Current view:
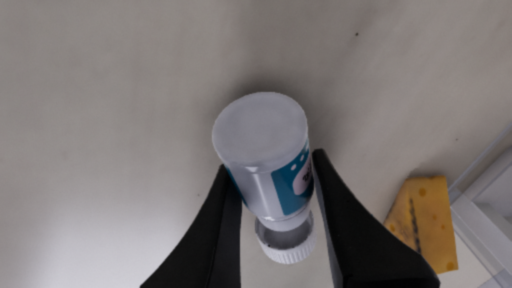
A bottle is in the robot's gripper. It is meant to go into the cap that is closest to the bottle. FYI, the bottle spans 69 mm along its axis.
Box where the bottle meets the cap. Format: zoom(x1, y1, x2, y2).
zoom(170, 18, 440, 288)
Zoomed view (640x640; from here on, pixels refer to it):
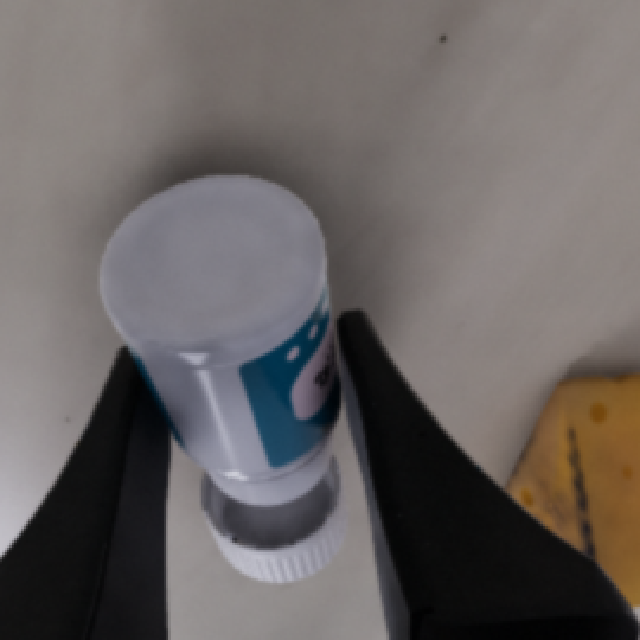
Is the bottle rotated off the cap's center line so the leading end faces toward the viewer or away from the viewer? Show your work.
If it were straight, the bottle would be seen about 35° from end-on
It's seen about 28° from end-on
Its back end leans 35 - 28 = 7° toward the viewer, so its leading end points away from the viewer
Answer: away
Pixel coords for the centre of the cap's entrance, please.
[269, 482]
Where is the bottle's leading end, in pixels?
[266, 442]
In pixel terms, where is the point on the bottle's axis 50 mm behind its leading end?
[226, 315]
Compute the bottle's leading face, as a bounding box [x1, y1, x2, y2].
[202, 385, 333, 505]
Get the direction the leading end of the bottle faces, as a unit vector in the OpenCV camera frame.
[0.21, 0.61, 0.76]
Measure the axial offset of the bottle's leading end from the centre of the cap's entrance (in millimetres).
17.0 mm
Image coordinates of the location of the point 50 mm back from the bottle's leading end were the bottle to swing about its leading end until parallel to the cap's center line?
[222, 289]
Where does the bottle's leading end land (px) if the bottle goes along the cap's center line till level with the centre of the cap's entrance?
[278, 481]
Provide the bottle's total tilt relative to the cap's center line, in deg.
8°
